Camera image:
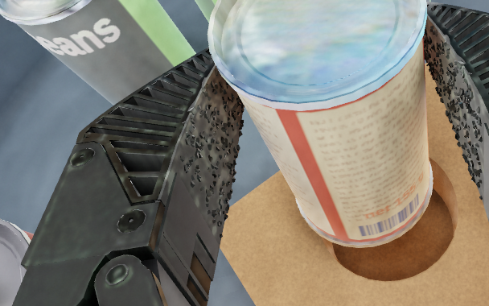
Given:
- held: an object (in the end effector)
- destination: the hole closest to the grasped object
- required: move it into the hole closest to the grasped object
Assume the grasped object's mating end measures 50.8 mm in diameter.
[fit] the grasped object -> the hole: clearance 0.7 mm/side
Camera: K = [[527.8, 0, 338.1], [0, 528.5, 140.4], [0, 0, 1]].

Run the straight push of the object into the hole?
Not yet. Tilt the object's top 8° toward the camera, pivoting on its leading end. Shift the object 5.3 mm right and 10.6 mm toward the camera. Then slide it straight in.
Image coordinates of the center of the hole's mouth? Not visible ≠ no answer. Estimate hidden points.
[385, 209]
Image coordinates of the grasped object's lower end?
[362, 181]
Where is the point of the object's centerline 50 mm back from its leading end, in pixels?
[340, 104]
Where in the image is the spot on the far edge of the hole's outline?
[367, 146]
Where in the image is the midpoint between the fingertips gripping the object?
[329, 28]
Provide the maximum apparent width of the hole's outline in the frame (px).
141 px
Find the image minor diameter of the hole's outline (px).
136 px
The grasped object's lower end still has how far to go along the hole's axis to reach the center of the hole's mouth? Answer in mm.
6.0 mm
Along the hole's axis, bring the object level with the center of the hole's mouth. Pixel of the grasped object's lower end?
[364, 186]
